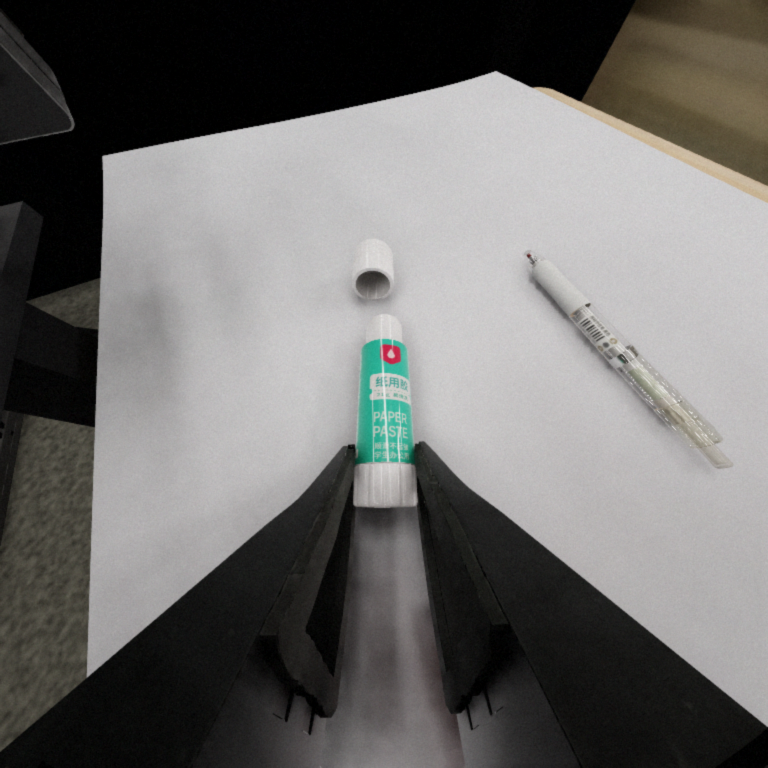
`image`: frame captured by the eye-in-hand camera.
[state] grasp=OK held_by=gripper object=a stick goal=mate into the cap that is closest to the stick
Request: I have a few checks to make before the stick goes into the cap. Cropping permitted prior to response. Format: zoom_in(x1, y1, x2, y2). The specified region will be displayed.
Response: zoom_in(270, 260, 500, 490)
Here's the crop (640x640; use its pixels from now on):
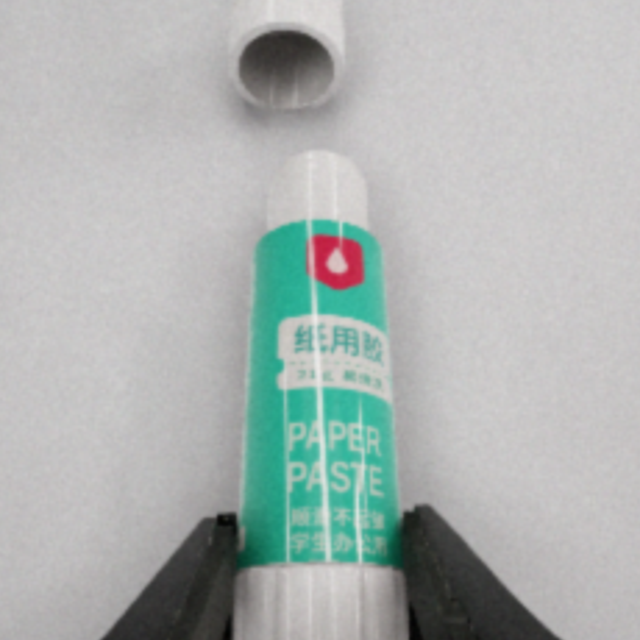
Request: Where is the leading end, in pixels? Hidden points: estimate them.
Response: (317, 181)
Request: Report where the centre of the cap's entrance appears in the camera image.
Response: (286, 71)
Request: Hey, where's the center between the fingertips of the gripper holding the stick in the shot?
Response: (318, 543)
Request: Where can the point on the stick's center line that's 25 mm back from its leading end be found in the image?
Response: (318, 286)
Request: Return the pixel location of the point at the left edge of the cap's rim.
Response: (237, 70)
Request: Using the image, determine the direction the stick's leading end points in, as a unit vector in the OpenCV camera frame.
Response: [-0.01, -0.89, 0.45]
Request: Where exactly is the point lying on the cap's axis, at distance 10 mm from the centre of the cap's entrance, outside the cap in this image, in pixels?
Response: (285, 106)
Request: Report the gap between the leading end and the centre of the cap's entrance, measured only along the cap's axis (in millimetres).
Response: 28.0
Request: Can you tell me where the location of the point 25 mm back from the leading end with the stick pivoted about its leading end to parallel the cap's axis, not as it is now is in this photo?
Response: (318, 289)
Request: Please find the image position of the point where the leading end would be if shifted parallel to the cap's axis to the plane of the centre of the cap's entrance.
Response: (316, 79)
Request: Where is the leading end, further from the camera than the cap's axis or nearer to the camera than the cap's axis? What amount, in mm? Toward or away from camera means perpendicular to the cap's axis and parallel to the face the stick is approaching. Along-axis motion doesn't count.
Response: 2.0 mm further
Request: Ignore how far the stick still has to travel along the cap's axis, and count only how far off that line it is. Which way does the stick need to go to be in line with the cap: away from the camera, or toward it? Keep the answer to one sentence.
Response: It needs to go toward the camera.
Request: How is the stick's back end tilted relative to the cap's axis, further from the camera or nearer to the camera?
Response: Nearer
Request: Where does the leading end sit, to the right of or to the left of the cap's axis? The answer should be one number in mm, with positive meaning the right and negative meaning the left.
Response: +6.6
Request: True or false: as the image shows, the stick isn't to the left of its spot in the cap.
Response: True
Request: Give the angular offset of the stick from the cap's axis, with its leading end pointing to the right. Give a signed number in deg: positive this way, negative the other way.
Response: 0
